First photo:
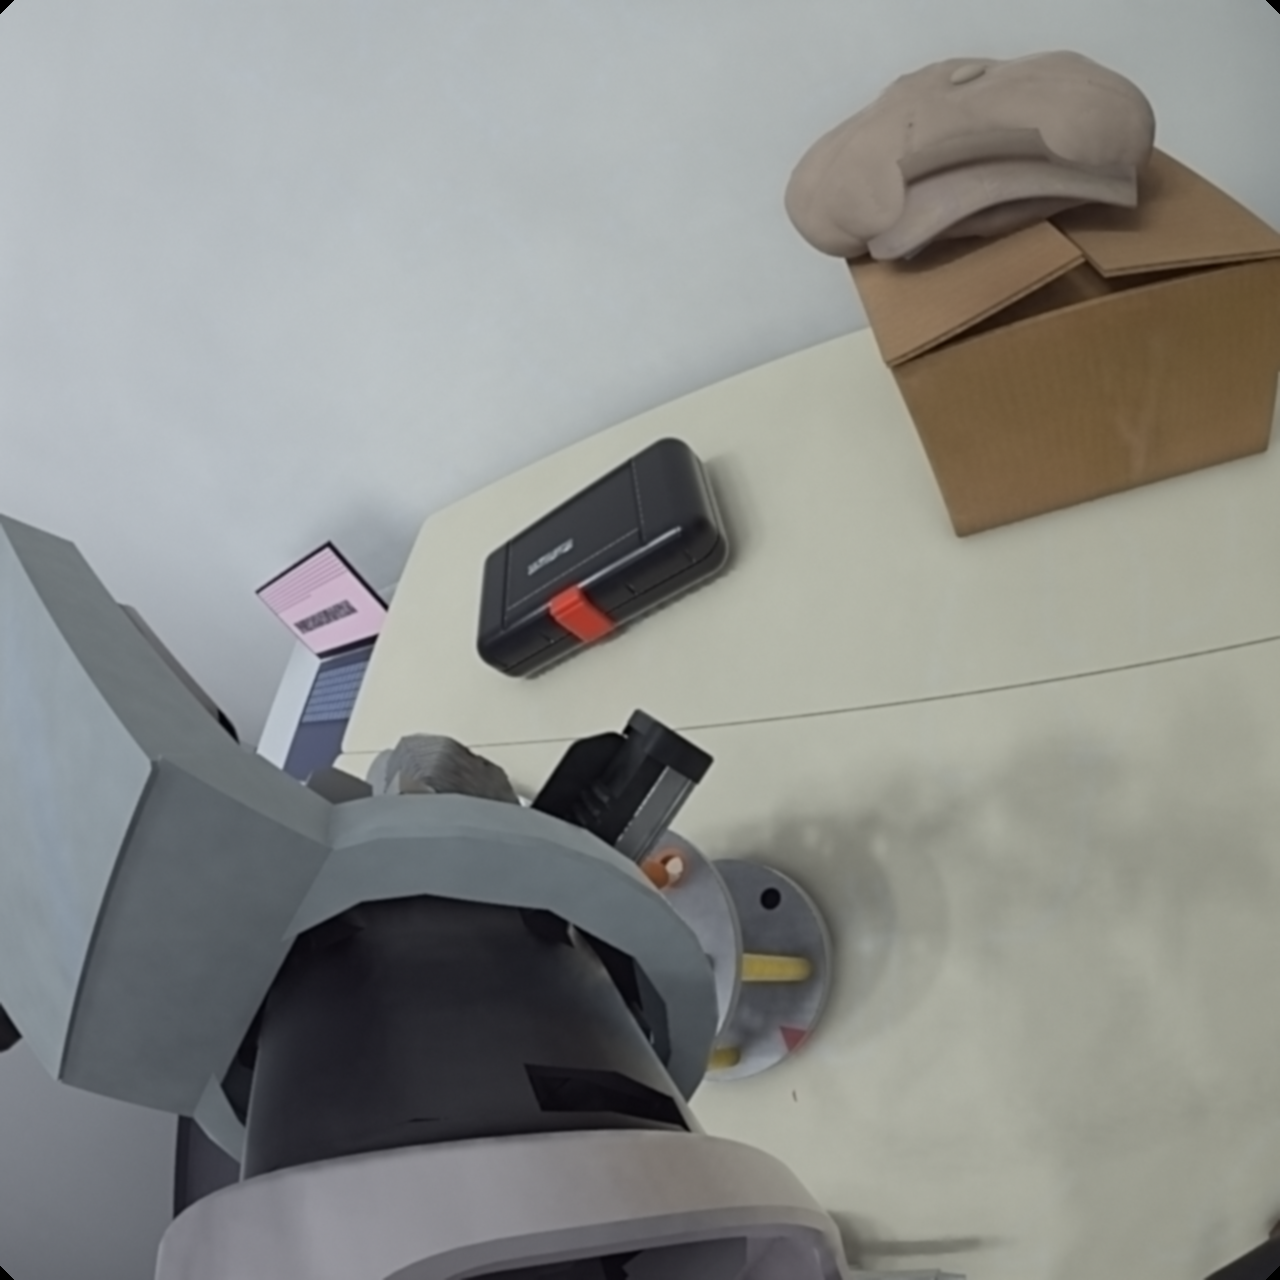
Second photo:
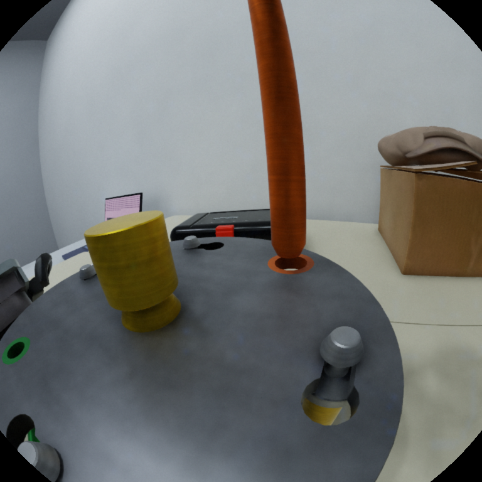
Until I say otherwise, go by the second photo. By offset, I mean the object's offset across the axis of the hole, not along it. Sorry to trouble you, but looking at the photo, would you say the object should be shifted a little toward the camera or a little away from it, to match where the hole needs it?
away
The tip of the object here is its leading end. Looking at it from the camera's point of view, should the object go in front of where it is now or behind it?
behind
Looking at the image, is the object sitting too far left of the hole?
Yes
